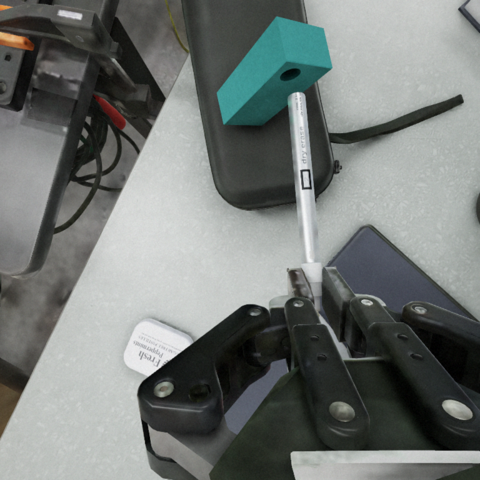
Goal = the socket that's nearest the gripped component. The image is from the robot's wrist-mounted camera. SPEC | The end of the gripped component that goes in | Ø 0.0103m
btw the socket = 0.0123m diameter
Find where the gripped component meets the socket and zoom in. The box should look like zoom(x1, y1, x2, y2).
zoom(250, 40, 360, 150)
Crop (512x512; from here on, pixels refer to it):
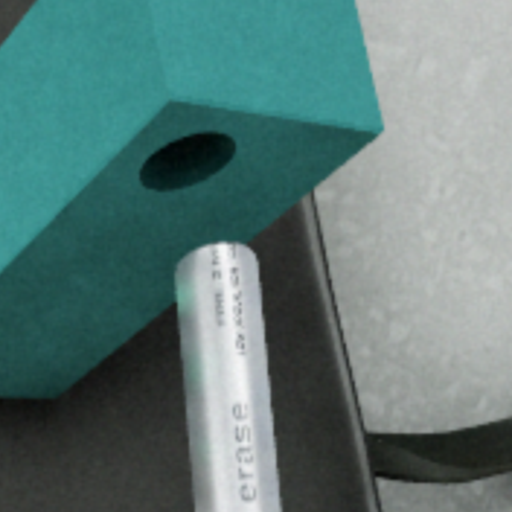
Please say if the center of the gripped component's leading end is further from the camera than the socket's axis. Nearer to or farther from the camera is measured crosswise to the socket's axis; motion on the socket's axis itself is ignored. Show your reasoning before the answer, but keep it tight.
Leading end at [215, 262], socket at [187, 162]
Gap along the axis ≈ 12.1 mm
Pushed straight in, it lands at [194, 170]
Its miss has a component of 10.5 px further from the camera
Scale that way ≈ 3.9 px/mm
Offset = 10.5 / 3.9 = 2.7 mm
=> Yes
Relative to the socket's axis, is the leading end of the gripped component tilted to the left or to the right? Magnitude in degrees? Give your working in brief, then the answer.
Leading end at [215, 262]
30 mm back along its center line: [235, 487]
If it were straight, that would be at [266, 492]
The difference has a component of 29.0 px to the left
At about 8.29 px/mm, that's 29.0 / 8.29 = 3.5 mm
Its rear end leans asin(3.5 / 30) = 7° that way, so its leading end points to the right
=> 7° right
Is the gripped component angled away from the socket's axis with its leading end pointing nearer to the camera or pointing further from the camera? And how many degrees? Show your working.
If it were straight, the gripped component would be seen about 67° from end-on
It's seen about 59° from end-on
Its rear end leans 67 - 59 = 8° nearer to the camera, so its leading end points further from the camera
=> 8° further
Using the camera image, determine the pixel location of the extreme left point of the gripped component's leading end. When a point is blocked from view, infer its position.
[174, 272]
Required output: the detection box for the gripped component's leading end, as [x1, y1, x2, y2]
[174, 238, 256, 286]
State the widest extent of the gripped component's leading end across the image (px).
84
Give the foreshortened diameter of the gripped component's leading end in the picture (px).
46
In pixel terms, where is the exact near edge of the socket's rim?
[181, 137]
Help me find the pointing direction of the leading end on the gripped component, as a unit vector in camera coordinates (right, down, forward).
[-0.06, -0.99, 0.12]
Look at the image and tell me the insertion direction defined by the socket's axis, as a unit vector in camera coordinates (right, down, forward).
[-0.21, -0.98, 0.02]
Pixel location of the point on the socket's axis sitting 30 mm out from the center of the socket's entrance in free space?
[239, 394]
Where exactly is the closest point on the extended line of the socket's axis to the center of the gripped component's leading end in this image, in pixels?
[208, 255]
